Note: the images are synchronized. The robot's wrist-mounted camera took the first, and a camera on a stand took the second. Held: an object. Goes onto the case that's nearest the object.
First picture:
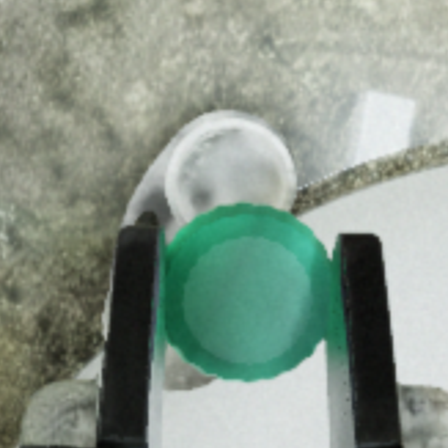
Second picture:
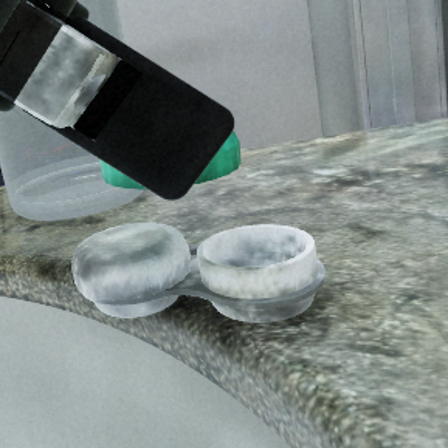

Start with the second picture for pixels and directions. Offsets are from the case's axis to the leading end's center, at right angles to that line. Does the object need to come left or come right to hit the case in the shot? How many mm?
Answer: Right, 16.1 mm
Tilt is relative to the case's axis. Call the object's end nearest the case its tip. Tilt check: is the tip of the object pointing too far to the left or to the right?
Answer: left
